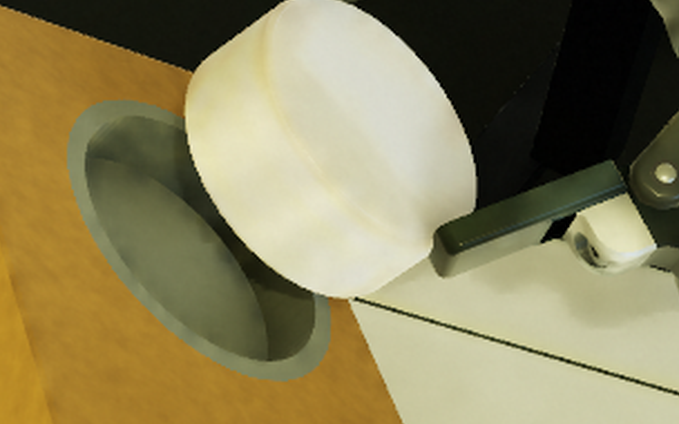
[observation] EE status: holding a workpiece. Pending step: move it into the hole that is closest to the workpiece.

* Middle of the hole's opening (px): [202, 233]
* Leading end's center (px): [290, 172]
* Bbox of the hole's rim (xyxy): [84, 116, 314, 361]
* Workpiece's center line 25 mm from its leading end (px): [371, 115]
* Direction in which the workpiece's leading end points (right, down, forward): [-0.58, 0.52, 0.63]
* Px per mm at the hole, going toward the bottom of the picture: 4.6
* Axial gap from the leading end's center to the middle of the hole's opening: 19.9 mm
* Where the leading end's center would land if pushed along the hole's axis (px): [230, 225]
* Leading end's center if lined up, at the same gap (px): [263, 179]
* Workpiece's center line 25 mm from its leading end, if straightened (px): [369, 102]
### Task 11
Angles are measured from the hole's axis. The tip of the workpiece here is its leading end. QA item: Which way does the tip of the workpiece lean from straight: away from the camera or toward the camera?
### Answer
The tip leans 8° away from the camera.
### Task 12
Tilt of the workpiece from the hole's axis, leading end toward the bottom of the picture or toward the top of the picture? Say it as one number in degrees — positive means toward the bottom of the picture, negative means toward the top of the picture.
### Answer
-5
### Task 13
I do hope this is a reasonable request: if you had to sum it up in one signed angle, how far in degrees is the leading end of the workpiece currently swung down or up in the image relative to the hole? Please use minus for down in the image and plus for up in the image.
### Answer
+5°
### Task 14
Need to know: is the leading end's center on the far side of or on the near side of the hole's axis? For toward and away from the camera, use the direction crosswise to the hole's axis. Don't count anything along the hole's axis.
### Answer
Far side
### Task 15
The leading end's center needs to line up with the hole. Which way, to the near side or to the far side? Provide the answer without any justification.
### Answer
Near side
